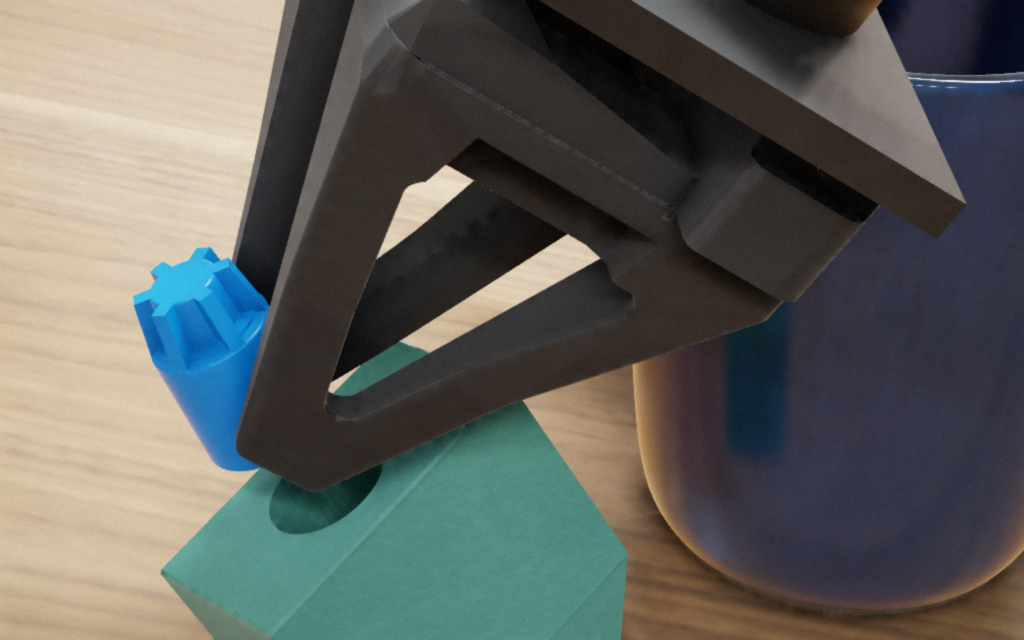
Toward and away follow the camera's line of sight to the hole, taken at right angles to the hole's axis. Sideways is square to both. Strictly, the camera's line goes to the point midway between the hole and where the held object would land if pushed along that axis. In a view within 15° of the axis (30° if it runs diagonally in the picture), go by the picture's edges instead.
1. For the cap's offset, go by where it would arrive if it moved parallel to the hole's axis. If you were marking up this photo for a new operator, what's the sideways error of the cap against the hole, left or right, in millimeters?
Left, 2.3 mm

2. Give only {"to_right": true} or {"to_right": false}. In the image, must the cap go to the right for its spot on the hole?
{"to_right": true}

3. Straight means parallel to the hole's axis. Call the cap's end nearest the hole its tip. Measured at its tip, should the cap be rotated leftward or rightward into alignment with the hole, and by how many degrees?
Rightward, 7°

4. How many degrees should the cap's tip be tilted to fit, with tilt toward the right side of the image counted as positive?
7°

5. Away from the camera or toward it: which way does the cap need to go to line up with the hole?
toward
